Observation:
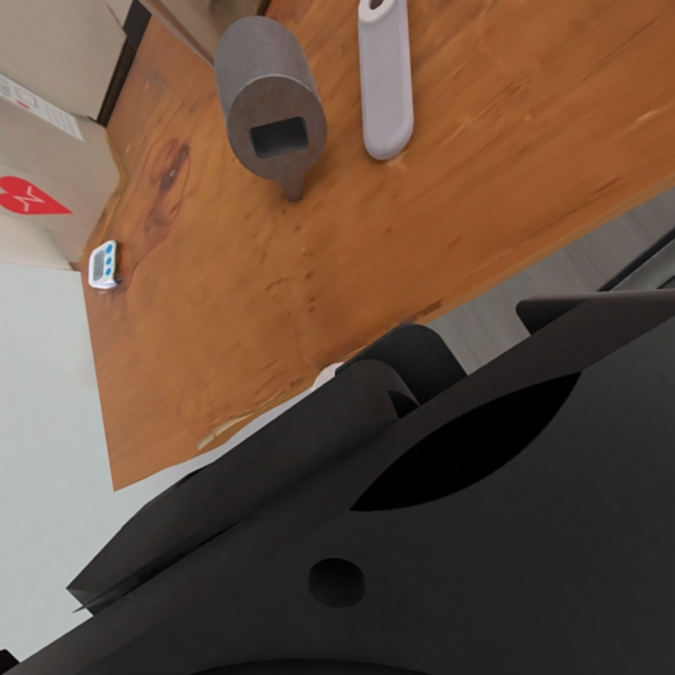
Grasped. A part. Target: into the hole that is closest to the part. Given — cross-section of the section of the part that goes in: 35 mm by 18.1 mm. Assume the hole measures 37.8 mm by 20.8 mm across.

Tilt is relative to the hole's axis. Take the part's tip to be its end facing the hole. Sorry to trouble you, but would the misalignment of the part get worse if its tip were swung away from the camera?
Yes

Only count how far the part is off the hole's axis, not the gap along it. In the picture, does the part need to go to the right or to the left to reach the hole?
It needs to go to the right.

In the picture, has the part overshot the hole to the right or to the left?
It has overshot to the left.

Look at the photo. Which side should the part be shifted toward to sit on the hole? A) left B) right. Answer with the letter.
B

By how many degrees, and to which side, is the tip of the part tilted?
15° to the left
